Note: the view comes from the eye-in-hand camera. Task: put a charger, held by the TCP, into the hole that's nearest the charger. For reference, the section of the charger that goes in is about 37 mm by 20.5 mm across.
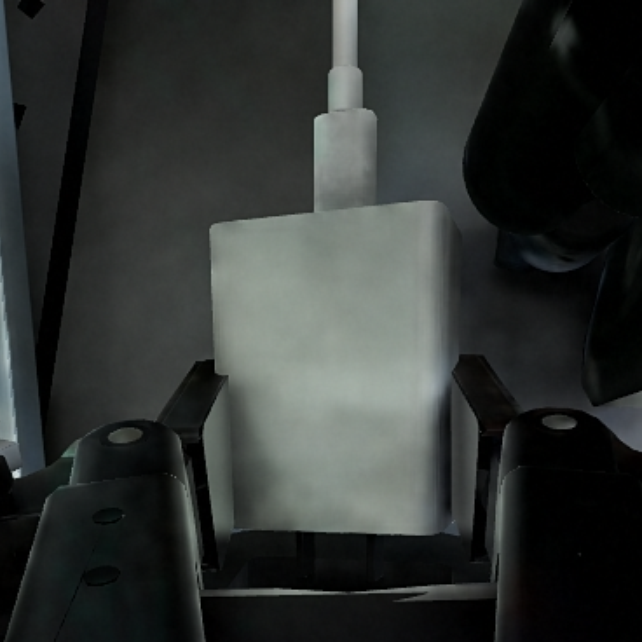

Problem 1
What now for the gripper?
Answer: Tilt the charger's tail end 11.9° toward the viewer, pivoting on its leading end. Turn it 9.7° anticlockwise, as seen from its tail end. Then slide it straight in.
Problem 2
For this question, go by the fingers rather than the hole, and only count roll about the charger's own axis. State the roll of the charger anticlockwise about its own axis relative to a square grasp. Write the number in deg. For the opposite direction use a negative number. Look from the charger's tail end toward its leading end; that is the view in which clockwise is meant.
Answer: -18.1
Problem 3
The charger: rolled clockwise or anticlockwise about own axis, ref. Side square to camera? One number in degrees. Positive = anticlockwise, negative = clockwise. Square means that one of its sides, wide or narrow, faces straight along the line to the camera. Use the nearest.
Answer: -18.2
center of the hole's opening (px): (341, 582)
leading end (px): (340, 577)
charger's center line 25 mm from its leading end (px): (338, 429)
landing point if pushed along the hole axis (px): (340, 582)
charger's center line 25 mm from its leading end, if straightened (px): (338, 432)
